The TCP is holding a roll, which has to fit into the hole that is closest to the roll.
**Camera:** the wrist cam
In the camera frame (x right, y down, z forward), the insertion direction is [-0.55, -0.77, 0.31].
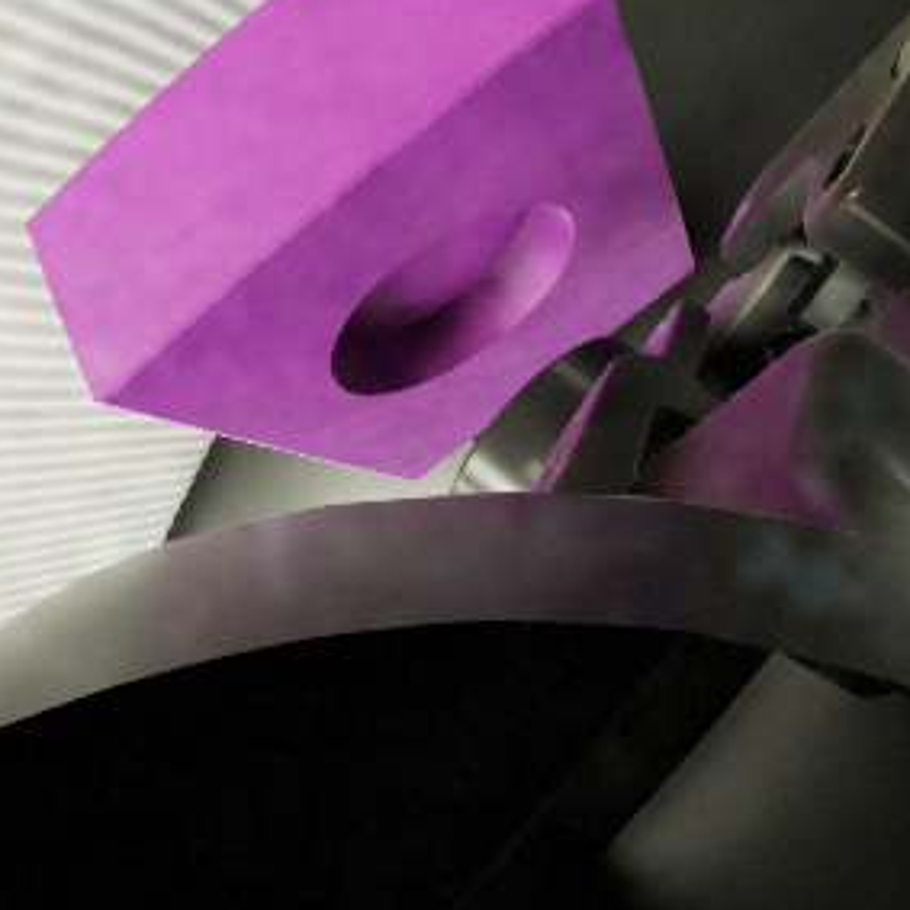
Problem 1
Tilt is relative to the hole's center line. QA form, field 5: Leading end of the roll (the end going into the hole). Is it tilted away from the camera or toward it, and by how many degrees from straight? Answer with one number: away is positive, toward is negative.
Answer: 7°
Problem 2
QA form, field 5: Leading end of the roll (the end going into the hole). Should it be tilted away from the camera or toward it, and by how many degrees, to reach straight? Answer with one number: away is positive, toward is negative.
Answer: -7°
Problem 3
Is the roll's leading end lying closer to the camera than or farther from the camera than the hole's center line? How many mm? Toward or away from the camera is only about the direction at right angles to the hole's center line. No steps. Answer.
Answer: farther, 1.9 mm
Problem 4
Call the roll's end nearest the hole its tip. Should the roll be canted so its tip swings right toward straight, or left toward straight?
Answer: Right
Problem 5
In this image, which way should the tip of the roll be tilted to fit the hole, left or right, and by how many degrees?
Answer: Right, 13 degrees
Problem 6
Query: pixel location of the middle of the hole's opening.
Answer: (457, 305)
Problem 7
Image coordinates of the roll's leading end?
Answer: (540, 444)
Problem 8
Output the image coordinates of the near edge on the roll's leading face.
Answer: (504, 401)
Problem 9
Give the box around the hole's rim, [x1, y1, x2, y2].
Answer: [330, 202, 574, 395]
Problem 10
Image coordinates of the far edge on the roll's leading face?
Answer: (567, 476)
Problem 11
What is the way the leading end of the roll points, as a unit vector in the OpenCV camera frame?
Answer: [-0.70, -0.59, 0.41]
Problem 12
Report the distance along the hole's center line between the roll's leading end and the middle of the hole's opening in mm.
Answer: 29.9 mm
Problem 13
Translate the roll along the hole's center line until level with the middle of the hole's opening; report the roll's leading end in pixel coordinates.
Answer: (450, 315)
